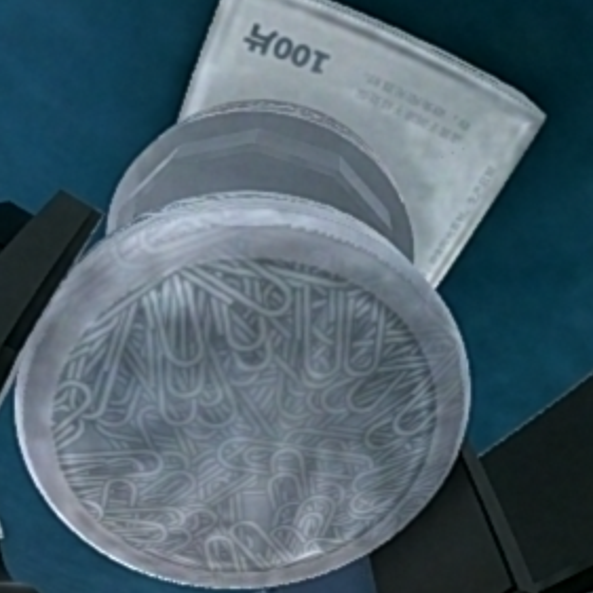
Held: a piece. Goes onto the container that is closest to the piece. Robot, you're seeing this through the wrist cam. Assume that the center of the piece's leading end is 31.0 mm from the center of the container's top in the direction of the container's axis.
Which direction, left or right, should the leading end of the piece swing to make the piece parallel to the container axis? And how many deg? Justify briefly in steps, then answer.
Leading end at (243, 404)
10 mm back along its center line: (247, 446)
If it were straight, that would be at (233, 457)
The difference has a component of 11.8 px right
At about 7.56 px/mm, that's 11.8 / 7.56 = 1.6 mm
Its tail end leans asin(1.6 / 10) = 9° that way, so its leading end points left
=> Right, 9°

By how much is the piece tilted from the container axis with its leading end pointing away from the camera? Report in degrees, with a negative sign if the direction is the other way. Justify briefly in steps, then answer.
Leading end at (243, 404)
10 mm back along its center line: (247, 446)
If it were straight, that would be at (233, 457)
The difference has a component of 11.1 px closer to the camera
At about 4.8 px/mm, that's 11.1 / 4.8 = 2.3 mm
Its tail end leans asin(2.3 / 10) = 13° that way, so its leading end points farther from the camera
=> 13

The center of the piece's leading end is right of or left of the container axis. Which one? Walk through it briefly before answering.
Leading end at (243, 404), container at (250, 285)
Gap along the axis ≈ 31.0 mm
Pushed straight on, it lands at (266, 286)
Its miss has a component of 15.8 px right
Scale that way ≈ 5.37 px/mm
Offset = 15.8 / 5.37 = 2.9 mm
=> Right
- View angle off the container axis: 34°
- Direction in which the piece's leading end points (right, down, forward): [-0.11, -0.50, 0.86]
